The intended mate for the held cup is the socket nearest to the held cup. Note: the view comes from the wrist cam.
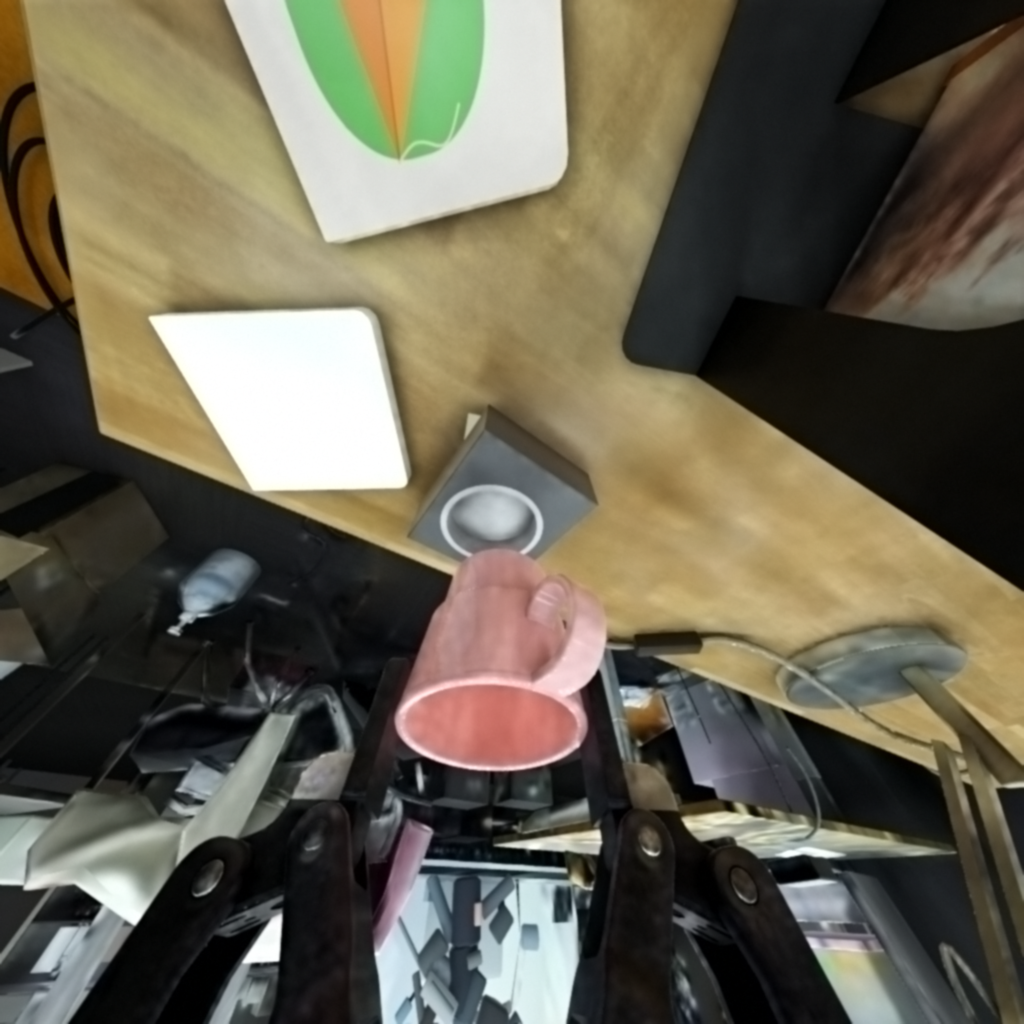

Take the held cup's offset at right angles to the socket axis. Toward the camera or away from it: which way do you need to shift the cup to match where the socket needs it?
Toward
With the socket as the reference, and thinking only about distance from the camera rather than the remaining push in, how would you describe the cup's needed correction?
Closer to the camera
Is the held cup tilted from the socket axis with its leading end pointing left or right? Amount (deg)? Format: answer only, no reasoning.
1° right
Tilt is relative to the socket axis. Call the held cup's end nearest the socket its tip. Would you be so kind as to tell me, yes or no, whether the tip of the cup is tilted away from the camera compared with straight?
Yes
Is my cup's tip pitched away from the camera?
Yes.
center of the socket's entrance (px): [491, 527]
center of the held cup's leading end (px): [500, 584]
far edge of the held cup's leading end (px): [497, 615]
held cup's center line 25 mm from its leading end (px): [497, 626]
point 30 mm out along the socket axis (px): [488, 567]
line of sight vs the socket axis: 42°
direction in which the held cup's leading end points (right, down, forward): [0.01, -0.54, 0.84]
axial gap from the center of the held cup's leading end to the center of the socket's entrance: 3.49 cm
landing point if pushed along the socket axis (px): [502, 536]
